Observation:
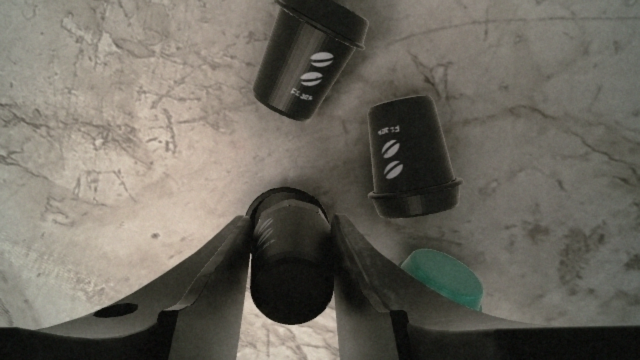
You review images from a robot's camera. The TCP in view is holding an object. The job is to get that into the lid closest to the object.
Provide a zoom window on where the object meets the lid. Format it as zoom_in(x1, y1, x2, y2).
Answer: zoom_in(210, 160, 390, 340)
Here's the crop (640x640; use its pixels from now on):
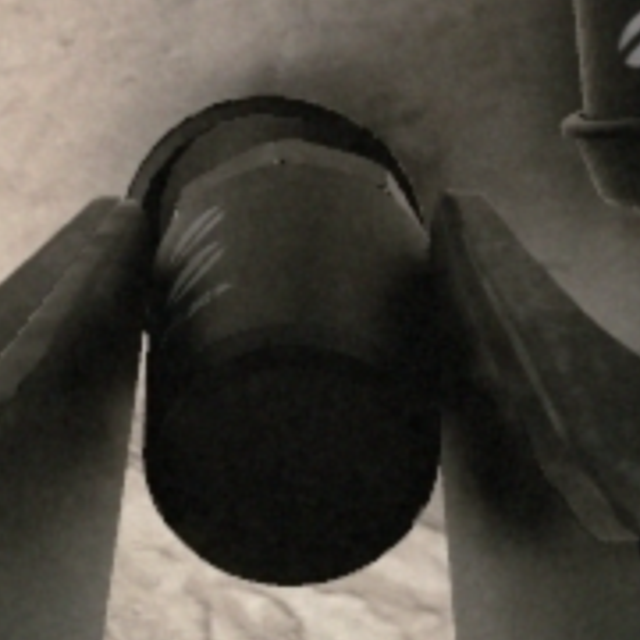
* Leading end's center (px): (295, 265)
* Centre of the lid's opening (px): (271, 247)
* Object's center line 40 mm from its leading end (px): (292, 465)
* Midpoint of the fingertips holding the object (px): (291, 179)
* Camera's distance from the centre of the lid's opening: 17.5 cm
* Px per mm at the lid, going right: 8.5
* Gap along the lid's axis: 10.3 mm
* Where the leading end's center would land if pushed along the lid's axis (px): (304, 235)
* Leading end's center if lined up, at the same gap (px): (261, 278)
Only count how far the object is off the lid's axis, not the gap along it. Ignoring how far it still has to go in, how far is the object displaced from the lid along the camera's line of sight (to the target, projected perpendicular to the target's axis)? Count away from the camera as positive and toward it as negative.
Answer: -2.6 mm
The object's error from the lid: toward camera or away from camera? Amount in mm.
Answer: Toward camera, 2.6 mm.
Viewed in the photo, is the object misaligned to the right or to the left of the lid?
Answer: Right
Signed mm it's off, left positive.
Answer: -3.2 mm
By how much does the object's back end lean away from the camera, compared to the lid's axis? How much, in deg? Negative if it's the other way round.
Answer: +3
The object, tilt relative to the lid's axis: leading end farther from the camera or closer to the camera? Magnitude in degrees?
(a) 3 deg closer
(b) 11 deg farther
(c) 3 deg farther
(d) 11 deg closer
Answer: a
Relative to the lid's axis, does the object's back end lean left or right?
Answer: Right
